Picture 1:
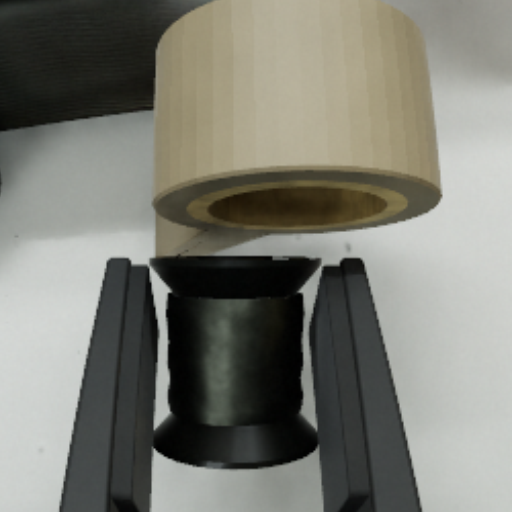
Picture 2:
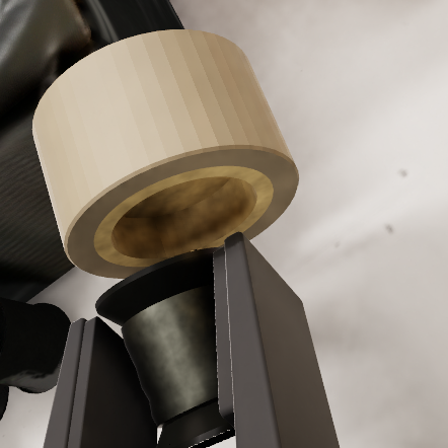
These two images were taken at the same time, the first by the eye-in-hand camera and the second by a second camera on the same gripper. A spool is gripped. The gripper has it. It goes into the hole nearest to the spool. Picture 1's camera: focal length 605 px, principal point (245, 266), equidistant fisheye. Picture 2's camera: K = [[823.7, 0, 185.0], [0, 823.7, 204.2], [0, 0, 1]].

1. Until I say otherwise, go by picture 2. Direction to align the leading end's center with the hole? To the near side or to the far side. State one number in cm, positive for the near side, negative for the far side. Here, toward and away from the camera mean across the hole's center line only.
0.83

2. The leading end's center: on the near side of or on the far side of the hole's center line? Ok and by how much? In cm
Far side, 0.83 cm

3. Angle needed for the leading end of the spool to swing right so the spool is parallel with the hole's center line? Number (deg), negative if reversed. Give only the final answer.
3

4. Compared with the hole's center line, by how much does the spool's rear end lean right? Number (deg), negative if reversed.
3

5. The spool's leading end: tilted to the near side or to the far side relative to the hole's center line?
Near side
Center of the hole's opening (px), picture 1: (297, 209)
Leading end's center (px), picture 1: (235, 257)
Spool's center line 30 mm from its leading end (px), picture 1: (235, 419)
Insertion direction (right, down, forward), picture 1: [-0.02, -0.99, 0.12]
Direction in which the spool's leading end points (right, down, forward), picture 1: [0.00, -1.00, -0.03]
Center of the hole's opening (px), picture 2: (185, 220)
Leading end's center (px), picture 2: (164, 280)
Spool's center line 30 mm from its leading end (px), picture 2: (219, 416)
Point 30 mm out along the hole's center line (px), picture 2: (232, 353)
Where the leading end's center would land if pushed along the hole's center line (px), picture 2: (153, 249)
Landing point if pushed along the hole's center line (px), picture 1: (234, 214)
